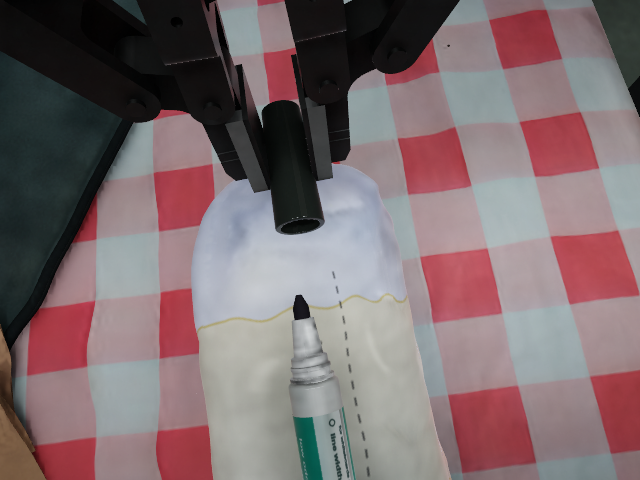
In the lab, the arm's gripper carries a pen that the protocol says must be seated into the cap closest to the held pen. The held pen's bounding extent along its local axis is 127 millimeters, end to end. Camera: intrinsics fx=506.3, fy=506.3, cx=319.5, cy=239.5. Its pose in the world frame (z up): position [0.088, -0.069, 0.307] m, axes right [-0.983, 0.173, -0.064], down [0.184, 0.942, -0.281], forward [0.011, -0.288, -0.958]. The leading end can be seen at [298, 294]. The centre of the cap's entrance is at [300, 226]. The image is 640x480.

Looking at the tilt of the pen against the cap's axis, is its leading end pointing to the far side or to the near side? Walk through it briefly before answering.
If it were straight, the pen would be seen about 79° from end-on
It's seen about 90° from end-on
Its tail end leans 90 - 79 = 11° to the far side, so its leading end points to the near side
So: near side
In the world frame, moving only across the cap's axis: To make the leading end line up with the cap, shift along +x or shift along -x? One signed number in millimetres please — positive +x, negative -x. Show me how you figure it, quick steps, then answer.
Move right ≈ 4.2 mm, along [-1.00, 0.00, -0.06]
Move to the far side ≈ -0.3 mm, along [0.06, 0.00, -1.00]
x: 4.2 × -1.0 + -0.3 × 0.06 = -4.2 mm
So: -4.2
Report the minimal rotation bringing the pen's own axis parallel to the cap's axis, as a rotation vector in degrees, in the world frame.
[11, 0, 1]
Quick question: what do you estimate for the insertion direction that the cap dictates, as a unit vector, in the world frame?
[0.00, -1.00, 0.00]
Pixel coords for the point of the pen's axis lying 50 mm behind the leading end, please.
[326, 457]
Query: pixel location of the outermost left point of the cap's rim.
[281, 229]
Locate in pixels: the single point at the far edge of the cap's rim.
[301, 232]
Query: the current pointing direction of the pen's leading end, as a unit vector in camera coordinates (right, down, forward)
[-0.17, -0.98, 0.09]
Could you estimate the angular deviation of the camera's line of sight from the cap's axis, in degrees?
71°
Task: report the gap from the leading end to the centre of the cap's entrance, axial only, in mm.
21.9 mm
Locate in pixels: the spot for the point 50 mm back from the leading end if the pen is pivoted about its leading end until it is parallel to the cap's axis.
[326, 465]
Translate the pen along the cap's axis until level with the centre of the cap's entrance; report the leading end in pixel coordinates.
[287, 229]
